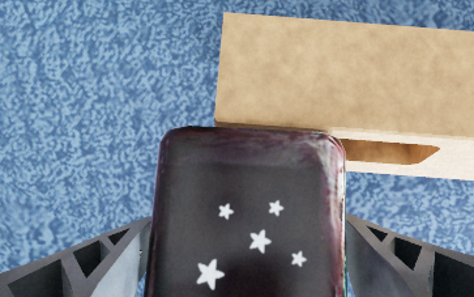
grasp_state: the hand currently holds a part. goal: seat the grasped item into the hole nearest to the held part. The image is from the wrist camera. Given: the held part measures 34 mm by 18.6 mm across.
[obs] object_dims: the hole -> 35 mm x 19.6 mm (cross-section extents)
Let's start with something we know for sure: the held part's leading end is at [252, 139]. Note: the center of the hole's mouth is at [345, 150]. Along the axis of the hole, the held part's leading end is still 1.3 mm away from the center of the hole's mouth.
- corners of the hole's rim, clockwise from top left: [264, 132], [445, 146], [415, 165], [258, 154]
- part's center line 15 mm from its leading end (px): [248, 220]
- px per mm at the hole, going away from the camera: 1.1
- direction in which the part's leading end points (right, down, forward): [0.05, -0.92, 0.38]
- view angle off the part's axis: 77°
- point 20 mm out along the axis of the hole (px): [345, 252]
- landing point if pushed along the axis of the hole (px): [252, 133]
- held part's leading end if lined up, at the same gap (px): [345, 156]
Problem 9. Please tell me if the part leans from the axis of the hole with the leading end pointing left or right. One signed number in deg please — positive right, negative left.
-1
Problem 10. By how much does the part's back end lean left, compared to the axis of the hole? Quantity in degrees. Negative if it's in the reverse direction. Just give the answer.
-1
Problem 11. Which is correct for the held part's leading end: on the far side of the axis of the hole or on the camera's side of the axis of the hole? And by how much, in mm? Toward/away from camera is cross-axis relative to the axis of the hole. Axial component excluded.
10.8 mm to the camera's side
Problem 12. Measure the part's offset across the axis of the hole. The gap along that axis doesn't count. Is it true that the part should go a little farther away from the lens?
Yes
